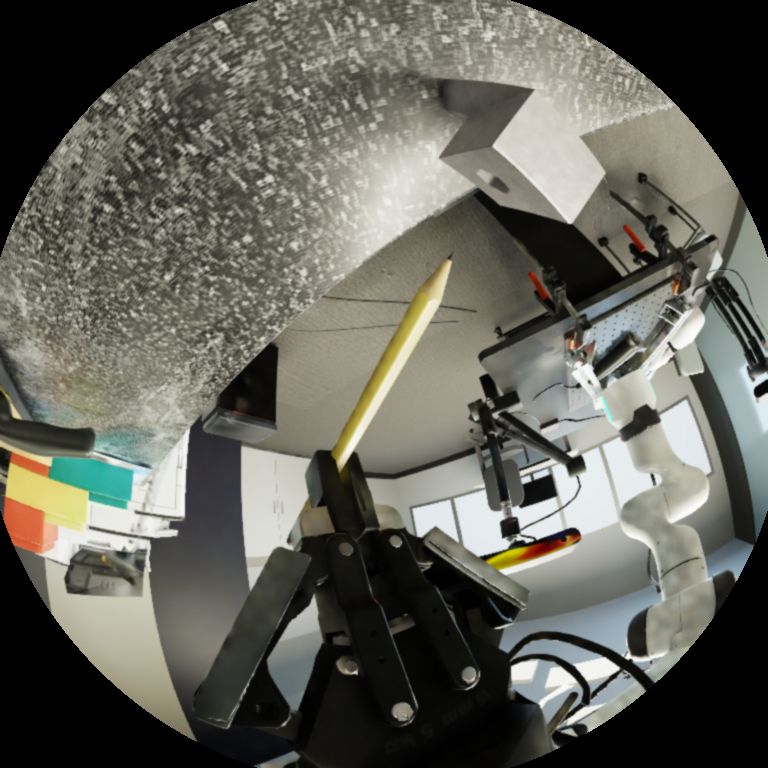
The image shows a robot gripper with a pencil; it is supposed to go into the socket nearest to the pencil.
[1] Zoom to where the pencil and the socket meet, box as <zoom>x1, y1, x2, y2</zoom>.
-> <zoom>370, 130, 580, 340</zoom>
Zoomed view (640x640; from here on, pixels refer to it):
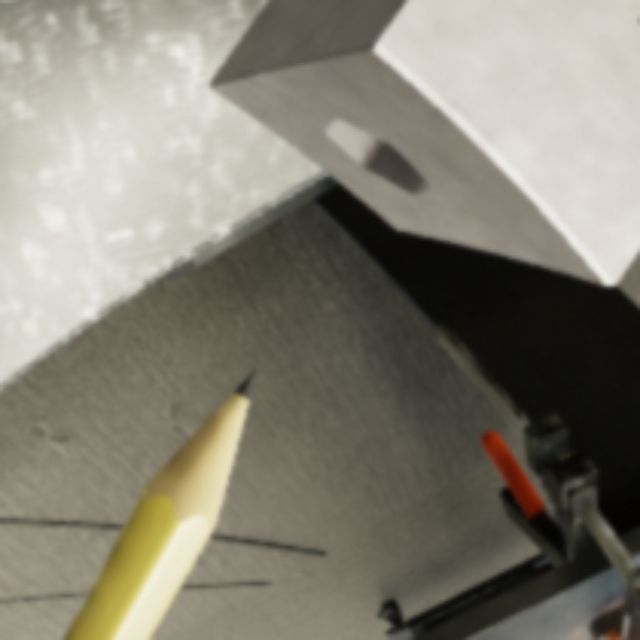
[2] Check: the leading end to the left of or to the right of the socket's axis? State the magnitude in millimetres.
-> Right, 2.1 mm
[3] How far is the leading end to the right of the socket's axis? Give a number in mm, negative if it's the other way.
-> 2.1
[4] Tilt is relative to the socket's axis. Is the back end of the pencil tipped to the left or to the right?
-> right
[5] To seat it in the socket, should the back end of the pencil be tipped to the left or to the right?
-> left
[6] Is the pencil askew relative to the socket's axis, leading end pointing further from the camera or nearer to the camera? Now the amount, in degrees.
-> Further, 2°
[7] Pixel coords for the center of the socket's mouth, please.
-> x=376, y=157
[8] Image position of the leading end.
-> x=257, y=369
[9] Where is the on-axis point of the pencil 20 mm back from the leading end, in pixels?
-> x=157, y=545
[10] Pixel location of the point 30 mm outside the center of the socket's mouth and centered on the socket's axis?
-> x=205, y=404
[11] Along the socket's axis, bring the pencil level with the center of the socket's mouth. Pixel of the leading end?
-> x=396, y=171
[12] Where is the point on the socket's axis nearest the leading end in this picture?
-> x=238, y=356
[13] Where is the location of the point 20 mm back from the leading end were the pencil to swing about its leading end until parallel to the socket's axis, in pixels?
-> x=143, y=535
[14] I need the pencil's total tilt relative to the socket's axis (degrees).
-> 5°
